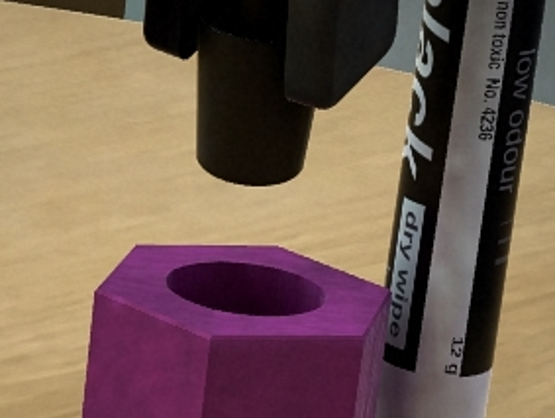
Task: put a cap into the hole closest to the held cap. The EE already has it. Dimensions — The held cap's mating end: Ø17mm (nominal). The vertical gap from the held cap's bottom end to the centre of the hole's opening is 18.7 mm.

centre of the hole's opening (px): (246,288)
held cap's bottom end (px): (249,161)
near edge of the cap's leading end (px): (246,187)
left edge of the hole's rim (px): (165,278)
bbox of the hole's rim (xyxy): [166, 261, 325, 316]
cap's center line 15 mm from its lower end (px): (260,64)
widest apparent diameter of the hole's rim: 160 px
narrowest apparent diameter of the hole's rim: 51 px
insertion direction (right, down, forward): [-0.11, 0.92, 0.37]
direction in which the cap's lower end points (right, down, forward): [-0.09, 0.83, 0.56]
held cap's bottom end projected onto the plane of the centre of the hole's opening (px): (234,287)
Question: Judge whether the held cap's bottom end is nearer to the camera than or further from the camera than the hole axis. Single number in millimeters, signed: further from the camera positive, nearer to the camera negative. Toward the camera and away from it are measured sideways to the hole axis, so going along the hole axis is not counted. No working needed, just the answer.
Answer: -0.3
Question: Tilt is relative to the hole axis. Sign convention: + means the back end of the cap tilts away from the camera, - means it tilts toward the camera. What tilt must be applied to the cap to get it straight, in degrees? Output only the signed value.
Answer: +12
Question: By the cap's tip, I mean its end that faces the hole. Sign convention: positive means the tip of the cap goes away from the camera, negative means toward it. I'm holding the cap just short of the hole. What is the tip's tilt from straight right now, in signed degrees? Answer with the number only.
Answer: 12
